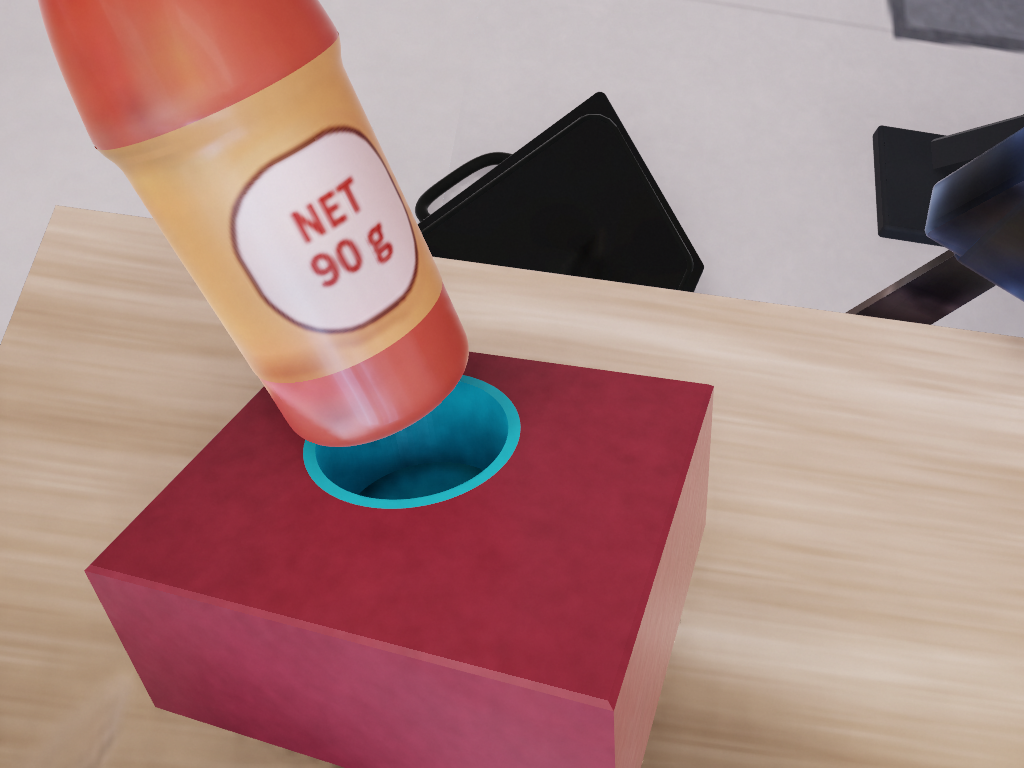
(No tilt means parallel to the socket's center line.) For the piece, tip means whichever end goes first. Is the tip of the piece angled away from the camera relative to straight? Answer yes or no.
no

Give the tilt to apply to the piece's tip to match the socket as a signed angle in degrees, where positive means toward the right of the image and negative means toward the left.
-15°

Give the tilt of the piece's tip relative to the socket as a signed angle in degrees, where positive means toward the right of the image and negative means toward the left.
+15°

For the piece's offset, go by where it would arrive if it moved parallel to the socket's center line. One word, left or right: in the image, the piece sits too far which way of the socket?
left

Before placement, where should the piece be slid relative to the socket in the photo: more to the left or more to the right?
It should be slid more to the right.
